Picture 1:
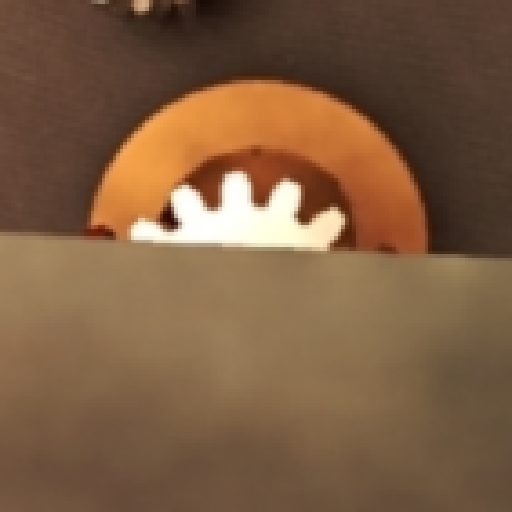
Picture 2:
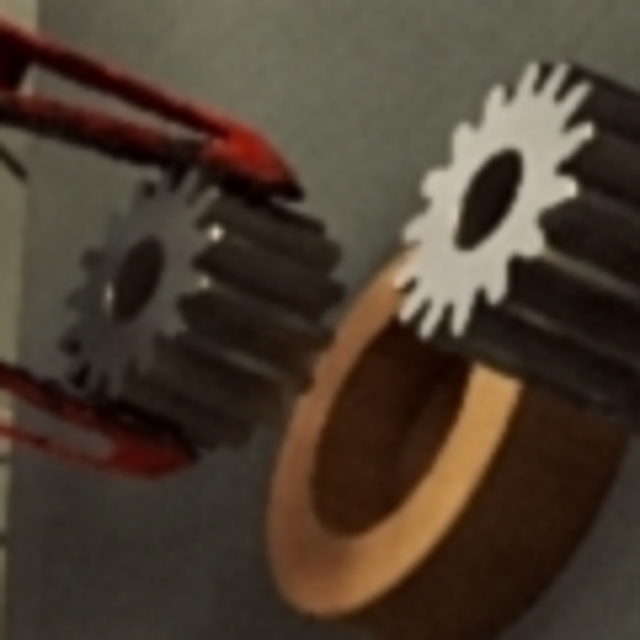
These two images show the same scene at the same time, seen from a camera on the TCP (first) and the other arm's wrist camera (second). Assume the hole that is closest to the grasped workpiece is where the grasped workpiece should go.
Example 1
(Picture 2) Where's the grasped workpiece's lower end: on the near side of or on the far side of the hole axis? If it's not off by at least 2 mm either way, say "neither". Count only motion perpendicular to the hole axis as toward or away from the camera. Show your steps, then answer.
Leading end at (261, 336), hole at (389, 415)
Gap along the axis ≈ 24.4 mm
Pushed straight in, it lands at (390, 393)
Its miss has a component of 9.0 px to the far side
Scale that way ≈ 2.69 px/mm
Offset = 9.0 / 2.69 = 3.3 mm
Answer: Far side
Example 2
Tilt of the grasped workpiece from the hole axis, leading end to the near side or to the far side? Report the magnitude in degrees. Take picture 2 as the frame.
Far side, 9 degrees
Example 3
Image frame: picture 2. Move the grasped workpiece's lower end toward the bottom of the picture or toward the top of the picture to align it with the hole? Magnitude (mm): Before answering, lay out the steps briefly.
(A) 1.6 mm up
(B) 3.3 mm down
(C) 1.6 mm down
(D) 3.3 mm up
Leading end at (261, 336), hole at (389, 415)
Gap along the axis ≈ 24.4 mm
Pushed straight in, it lands at (390, 393)
Its miss has a component of 20.1 px toward the top of the picture
Scale that way ≈ 6.02 px/mm
Offset = 20.1 / 6.02 = 3.3 mm
Answer: B
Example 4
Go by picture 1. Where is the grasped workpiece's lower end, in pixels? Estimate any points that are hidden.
(240, 296)
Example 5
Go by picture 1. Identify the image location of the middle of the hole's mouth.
(258, 254)
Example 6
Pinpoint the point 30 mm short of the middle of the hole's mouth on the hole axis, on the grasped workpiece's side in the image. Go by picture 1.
(261, 287)
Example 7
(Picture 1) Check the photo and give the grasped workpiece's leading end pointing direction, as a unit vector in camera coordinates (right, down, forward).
[0.00, -0.02, 1.00]
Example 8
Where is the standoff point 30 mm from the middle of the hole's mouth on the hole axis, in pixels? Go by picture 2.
(229, 344)
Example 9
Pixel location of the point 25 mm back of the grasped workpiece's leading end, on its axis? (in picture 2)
(135, 281)
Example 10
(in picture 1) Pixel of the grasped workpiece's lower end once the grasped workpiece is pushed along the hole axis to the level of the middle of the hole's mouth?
(240, 268)
